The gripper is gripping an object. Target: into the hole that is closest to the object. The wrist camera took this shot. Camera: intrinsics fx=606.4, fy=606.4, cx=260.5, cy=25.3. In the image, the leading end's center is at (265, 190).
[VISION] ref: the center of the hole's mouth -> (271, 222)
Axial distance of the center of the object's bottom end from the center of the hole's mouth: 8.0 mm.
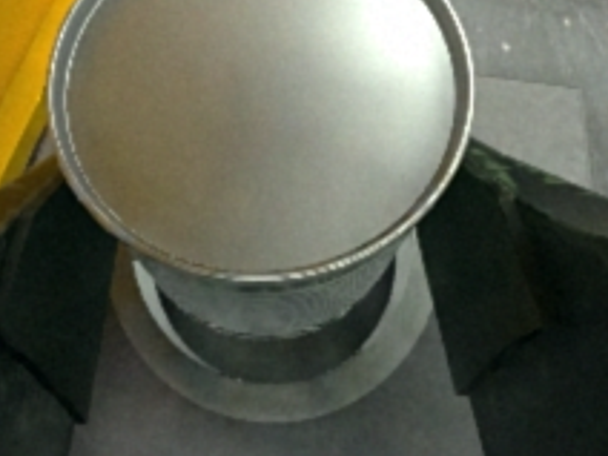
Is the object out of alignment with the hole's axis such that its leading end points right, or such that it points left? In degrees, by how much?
1° left
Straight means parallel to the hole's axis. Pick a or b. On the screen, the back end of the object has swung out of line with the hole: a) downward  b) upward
b
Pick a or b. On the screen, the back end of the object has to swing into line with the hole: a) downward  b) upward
a
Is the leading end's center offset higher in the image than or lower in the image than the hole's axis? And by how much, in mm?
5.9 mm higher
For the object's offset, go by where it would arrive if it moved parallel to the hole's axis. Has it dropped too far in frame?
No
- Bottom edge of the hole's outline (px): (272, 384)
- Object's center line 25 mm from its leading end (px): (263, 152)
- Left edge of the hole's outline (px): (132, 223)
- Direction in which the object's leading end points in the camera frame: [0.02, 0.55, 0.83]
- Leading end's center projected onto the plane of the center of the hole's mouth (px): (266, 199)
